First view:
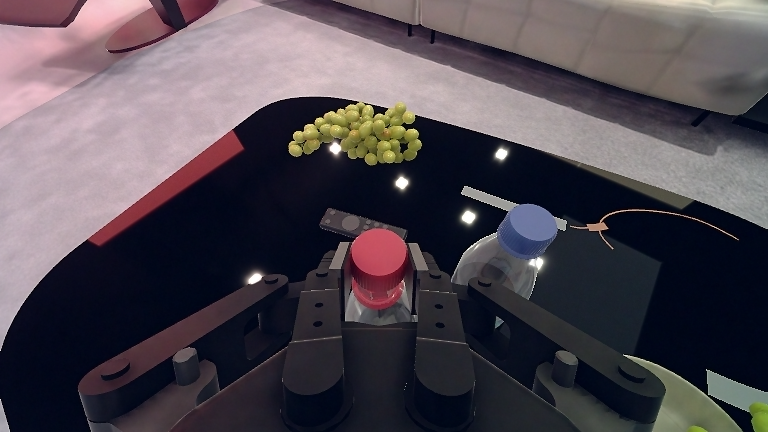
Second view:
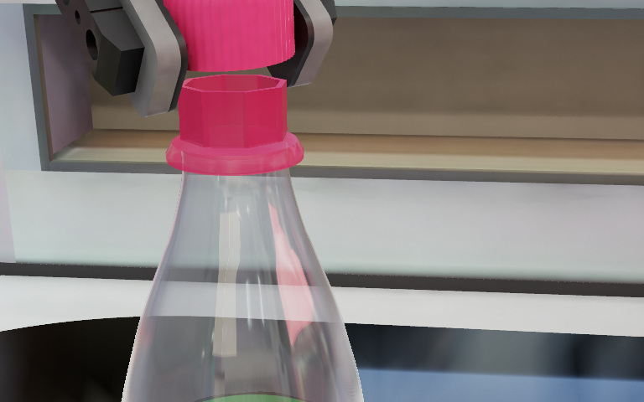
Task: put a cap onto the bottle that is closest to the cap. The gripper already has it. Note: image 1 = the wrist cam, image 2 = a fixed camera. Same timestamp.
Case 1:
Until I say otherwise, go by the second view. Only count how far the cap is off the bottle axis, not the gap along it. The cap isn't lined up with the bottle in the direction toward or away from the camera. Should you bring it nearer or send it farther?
Farther
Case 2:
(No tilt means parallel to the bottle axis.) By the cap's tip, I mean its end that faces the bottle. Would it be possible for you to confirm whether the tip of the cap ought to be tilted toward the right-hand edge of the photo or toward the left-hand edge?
It ought to be tilted toward the left-hand edge.
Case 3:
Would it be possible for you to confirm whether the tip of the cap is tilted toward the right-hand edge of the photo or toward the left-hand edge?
It is tilted toward the right-hand edge.
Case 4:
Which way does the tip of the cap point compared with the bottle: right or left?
Right
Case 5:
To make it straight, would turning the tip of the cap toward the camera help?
Yes
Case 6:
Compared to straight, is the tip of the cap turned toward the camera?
No
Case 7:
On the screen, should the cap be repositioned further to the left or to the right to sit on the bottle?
It should be repositioned further to the right.
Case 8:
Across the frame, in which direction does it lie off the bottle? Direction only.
left
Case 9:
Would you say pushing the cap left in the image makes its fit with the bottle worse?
Yes
